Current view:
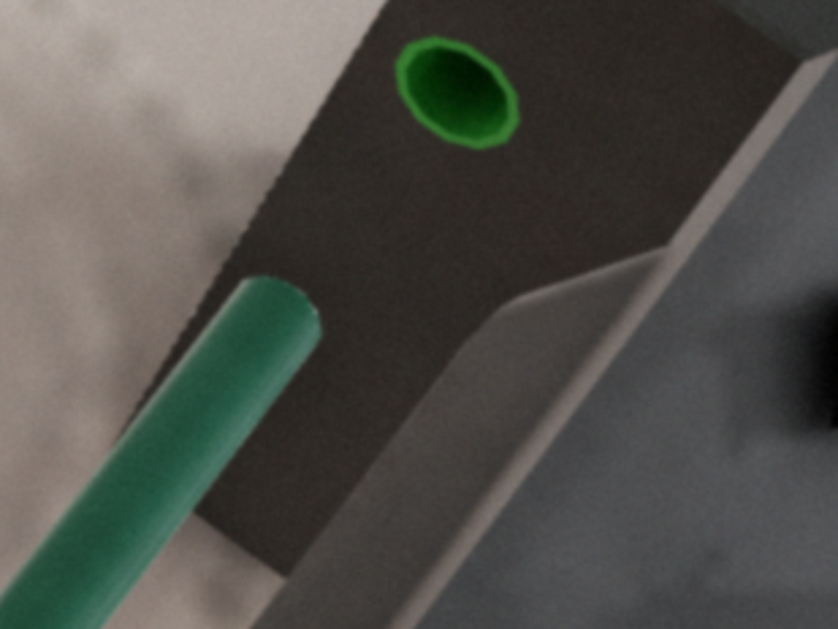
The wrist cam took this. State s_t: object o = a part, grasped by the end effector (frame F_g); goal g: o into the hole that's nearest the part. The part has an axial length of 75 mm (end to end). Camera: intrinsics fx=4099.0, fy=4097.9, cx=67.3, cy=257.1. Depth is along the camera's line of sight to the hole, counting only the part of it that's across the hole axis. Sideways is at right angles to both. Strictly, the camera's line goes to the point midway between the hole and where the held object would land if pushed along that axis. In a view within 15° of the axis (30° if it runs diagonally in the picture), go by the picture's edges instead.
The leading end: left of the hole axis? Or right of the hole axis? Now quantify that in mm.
0.4 mm left
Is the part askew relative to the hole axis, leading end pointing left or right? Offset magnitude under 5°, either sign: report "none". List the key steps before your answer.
Leading end at (282, 309)
20 mm back along its center line: (82, 569)
If it were straight, that would be at (84, 568)
The difference has a component of 0.2 px left
At about 20.62 px/mm, that's 0.2 / 20.62 = 0.0 mm
Its rear end leans asin(0.0 / 20) = 0° that way
Answer: none
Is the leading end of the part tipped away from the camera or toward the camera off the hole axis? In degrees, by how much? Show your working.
Leading end at (282, 309)
20 mm back along its center line: (82, 569)
If it were straight, that would be at (84, 568)
The difference has a component of 2.6 px away from the camera
At about 11.27 px/mm, that's 2.6 / 11.27 = 0.2 mm
Its rear end leans asin(0.2 / 20) = 1° that way, so its leading end points toward the camera
Answer: 1° toward
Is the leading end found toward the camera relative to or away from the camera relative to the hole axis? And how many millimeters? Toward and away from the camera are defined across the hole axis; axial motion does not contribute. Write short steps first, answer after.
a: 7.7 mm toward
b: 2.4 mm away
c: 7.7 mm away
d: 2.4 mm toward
Leading end at (282, 309), hole at (456, 93)
Gap along the axis ≈ 16.9 mm
Pushed straight in, it lands at (432, 112)
Its miss has a component of 29.7 px away from the camera
Scale that way ≈ 12.36 px/mm
Offset = 29.7 / 12.36 = 2.4 mm
Answer: b
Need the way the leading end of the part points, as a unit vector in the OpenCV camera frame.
[0.52, -0.63, 0.58]
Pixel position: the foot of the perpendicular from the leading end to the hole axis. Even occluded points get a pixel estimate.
(306, 290)
